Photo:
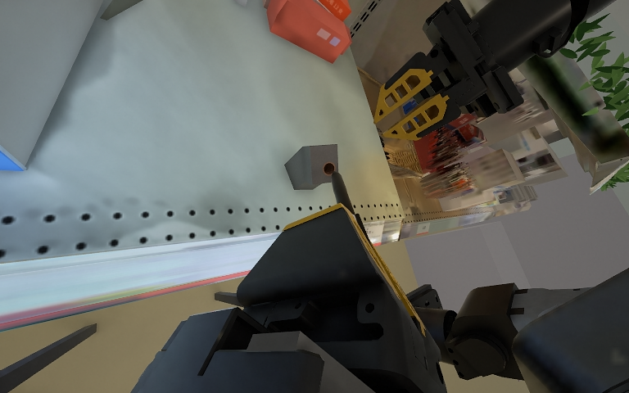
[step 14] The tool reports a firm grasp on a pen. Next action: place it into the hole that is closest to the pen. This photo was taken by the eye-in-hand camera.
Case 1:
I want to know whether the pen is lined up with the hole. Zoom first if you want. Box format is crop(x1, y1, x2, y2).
crop(290, 120, 390, 220)
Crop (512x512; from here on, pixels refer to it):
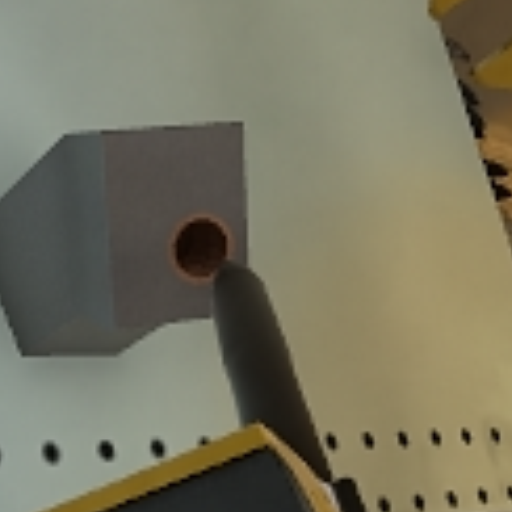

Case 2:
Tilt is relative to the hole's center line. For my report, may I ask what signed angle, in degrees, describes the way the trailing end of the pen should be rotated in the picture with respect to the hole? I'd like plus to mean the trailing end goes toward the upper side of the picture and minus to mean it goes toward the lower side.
+17°

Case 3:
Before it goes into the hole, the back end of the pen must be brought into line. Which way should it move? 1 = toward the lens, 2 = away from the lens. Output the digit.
2

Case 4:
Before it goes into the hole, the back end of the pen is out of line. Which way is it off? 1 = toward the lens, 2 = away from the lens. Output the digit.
1
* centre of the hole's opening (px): [201, 248]
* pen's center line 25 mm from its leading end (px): [243, 311]
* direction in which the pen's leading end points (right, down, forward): [-0.02, -0.44, 0.90]
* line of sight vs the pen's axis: 20°
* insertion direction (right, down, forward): [-0.32, -0.21, 0.92]
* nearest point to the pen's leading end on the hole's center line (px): [236, 256]
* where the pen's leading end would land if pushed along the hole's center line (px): [194, 257]
